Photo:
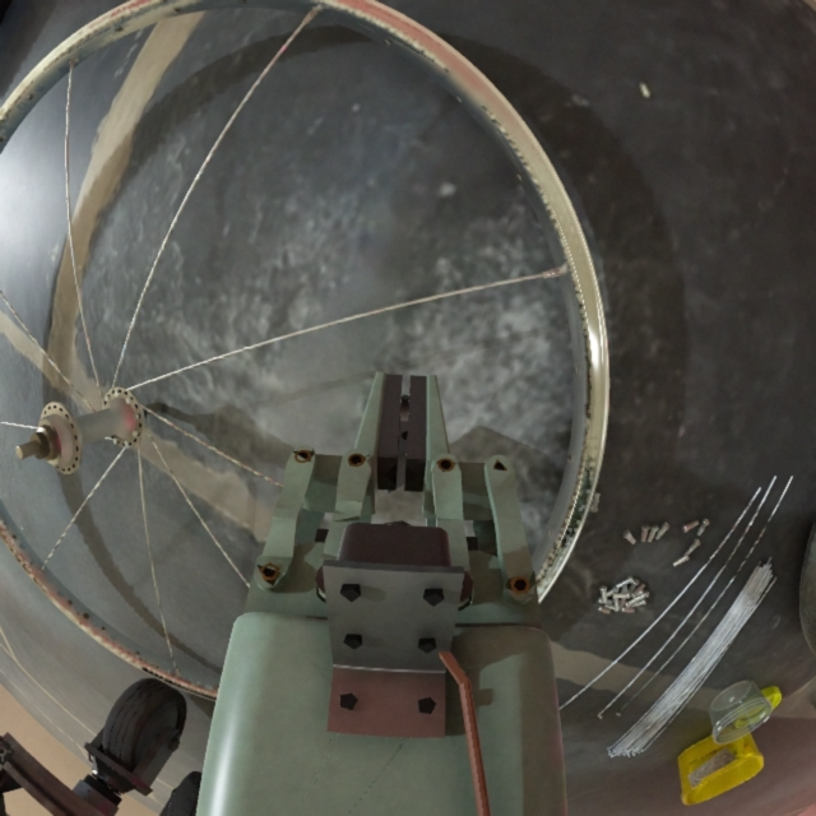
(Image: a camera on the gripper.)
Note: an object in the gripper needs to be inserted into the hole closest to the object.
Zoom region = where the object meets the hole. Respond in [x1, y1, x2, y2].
[350, 360, 480, 490]
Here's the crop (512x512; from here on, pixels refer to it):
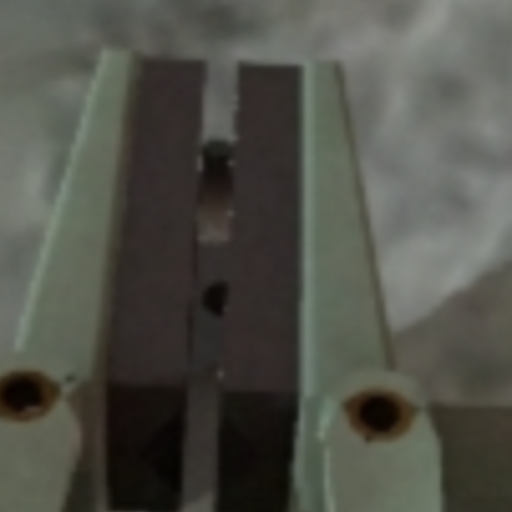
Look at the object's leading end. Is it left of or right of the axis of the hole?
left
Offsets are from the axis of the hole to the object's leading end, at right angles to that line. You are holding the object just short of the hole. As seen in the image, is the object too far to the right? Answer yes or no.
No
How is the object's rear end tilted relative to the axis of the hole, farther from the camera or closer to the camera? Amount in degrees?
0.5° farther
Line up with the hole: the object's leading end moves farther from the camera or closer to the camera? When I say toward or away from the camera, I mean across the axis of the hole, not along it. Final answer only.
farther
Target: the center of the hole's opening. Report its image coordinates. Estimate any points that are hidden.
[227, 299]
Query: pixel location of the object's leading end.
[212, 230]
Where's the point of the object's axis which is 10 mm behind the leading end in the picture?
[216, 169]
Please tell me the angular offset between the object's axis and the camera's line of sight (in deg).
48.4
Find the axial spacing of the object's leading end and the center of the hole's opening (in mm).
16.1
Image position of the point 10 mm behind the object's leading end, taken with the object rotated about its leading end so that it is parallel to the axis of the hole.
[218, 170]
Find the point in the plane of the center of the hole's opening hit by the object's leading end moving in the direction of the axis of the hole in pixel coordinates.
[204, 319]
